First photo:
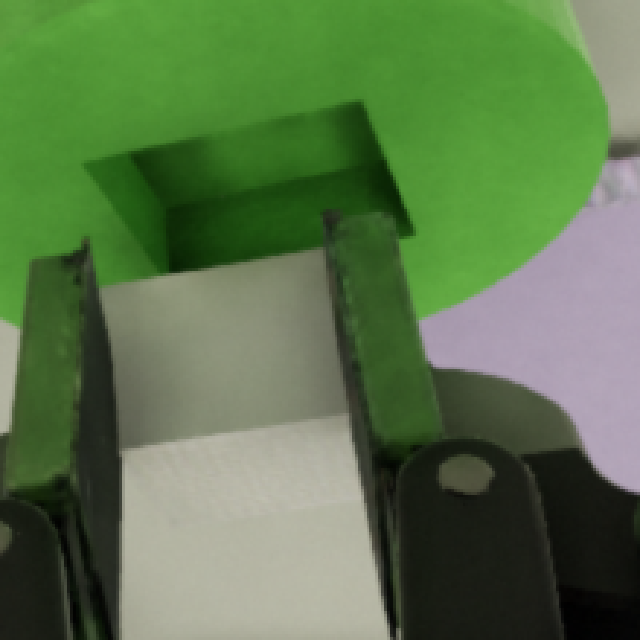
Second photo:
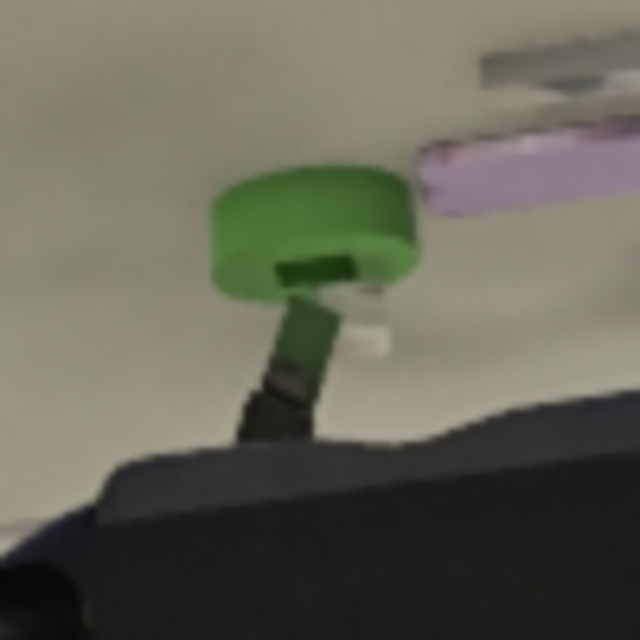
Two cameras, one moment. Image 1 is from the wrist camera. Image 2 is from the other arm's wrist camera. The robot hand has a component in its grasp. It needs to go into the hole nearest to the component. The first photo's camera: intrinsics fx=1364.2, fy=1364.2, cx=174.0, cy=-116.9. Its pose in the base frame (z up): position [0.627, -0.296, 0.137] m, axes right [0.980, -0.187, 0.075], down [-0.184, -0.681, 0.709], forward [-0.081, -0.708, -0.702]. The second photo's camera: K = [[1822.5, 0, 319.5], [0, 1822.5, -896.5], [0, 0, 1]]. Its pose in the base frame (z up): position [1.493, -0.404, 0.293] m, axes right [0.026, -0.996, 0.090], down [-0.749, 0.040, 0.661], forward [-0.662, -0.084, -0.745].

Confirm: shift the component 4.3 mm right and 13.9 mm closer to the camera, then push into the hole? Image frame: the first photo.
Not yet. Roll the component 3° counterclockwise, as seen from its rear end. Then make that move, and slide it straight in.
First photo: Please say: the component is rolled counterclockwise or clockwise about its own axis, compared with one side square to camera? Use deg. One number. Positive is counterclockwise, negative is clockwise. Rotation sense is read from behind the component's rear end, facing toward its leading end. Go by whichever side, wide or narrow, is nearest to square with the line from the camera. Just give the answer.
8
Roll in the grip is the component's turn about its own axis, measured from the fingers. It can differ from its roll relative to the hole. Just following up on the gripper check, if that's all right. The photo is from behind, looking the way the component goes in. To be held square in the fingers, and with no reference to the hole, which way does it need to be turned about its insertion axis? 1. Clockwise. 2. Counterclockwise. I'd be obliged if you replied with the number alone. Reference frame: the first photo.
1
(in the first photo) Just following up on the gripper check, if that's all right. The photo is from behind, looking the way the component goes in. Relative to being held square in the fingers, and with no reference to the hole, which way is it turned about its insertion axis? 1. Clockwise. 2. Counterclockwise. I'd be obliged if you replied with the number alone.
2
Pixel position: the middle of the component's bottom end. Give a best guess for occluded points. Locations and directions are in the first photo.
[238, 314]
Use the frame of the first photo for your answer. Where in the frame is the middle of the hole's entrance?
[257, 200]
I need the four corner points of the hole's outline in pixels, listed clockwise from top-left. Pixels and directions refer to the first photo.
[83, 162], [371, 97], [415, 235], [161, 288]
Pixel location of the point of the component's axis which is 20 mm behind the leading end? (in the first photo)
[256, 472]
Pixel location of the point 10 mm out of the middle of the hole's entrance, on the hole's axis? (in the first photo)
[267, 272]
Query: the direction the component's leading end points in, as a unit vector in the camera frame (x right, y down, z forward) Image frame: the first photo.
[-0.07, -0.72, 0.68]
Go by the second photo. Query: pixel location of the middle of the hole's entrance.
[316, 270]
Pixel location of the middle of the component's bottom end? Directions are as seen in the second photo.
[349, 293]
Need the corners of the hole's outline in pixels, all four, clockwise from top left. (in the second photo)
[273, 262], [353, 252], [357, 279], [280, 288]
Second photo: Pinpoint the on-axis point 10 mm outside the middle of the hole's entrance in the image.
[318, 298]
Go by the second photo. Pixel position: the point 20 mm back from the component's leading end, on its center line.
[355, 349]
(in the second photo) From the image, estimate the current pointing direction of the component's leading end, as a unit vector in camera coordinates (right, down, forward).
[-0.11, -0.66, 0.74]
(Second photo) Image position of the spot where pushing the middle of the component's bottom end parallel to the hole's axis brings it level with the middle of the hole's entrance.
[347, 272]
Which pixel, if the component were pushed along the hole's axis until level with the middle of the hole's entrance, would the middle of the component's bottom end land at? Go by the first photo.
[231, 259]
